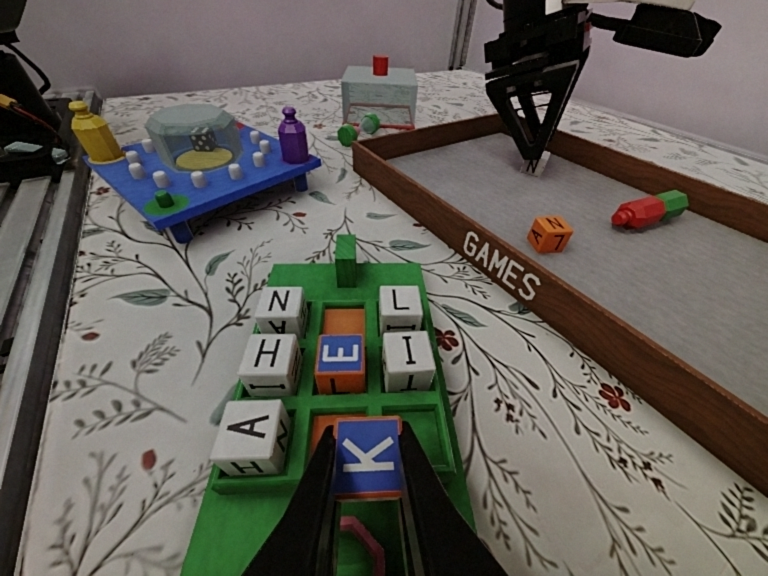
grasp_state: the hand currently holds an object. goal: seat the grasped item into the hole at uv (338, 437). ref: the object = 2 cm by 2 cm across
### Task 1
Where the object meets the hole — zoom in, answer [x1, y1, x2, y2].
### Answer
[230, 266, 540, 576]
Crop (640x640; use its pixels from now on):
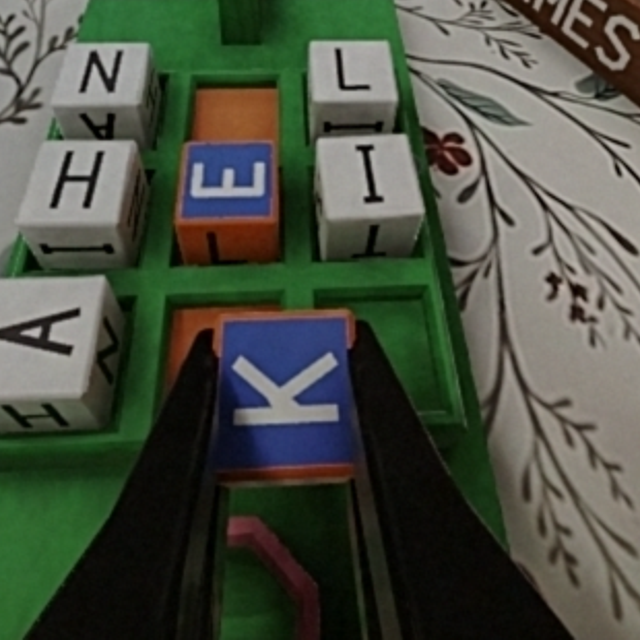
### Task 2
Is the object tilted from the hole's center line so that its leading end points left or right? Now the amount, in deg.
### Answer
1° right
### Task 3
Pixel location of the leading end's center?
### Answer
(285, 409)
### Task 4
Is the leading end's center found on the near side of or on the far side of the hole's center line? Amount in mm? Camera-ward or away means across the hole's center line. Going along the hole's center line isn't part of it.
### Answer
15 mm to the near side
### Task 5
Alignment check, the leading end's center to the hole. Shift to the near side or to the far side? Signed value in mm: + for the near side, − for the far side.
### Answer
-15
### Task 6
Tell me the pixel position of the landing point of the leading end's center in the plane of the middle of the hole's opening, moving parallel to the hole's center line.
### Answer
(285, 432)
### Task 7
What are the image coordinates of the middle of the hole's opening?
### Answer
(223, 354)
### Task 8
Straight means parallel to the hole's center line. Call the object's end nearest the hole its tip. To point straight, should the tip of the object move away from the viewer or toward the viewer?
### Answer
toward
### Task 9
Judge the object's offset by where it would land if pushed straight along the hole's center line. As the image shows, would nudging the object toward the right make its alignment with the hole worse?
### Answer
Yes
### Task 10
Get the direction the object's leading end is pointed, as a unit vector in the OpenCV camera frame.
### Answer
[-0.04, 0.60, 0.80]
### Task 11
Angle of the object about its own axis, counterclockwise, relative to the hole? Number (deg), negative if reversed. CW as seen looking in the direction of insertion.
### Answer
0
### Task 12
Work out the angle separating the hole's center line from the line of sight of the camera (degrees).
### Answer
19
